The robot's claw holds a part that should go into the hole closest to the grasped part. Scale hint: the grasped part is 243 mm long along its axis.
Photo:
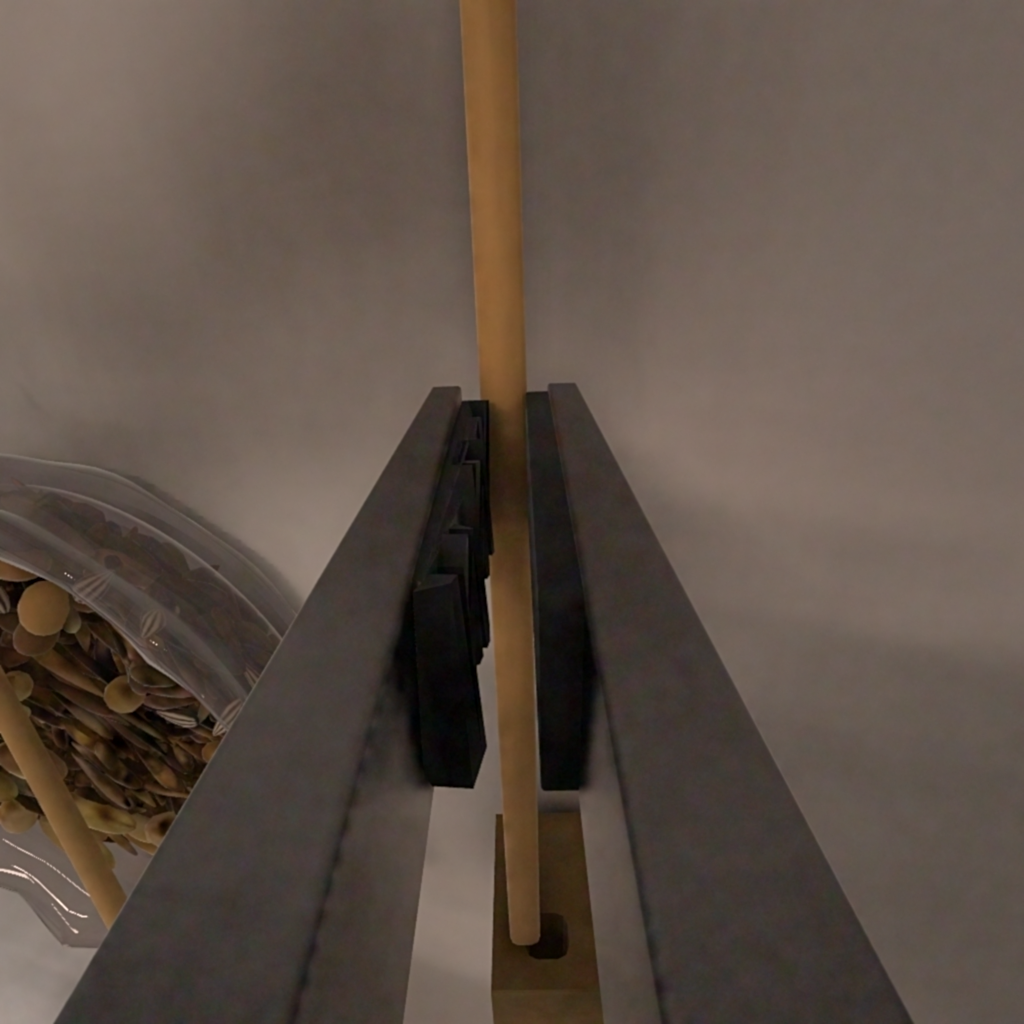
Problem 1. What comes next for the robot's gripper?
Move the part 5.1 mm to the right. Then guide it straight in.
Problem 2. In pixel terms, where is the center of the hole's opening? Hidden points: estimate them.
[546, 935]
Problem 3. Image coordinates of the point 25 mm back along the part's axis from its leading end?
[522, 866]
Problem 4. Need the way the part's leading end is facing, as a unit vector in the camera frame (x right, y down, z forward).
[0.03, 0.88, 0.47]
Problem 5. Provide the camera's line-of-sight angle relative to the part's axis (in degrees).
27
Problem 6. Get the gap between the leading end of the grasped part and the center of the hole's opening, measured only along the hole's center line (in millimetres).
2.2
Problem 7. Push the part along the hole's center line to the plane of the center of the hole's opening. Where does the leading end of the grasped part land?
[525, 936]
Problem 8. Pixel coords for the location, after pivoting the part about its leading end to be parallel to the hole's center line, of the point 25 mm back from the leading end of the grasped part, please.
[522, 865]
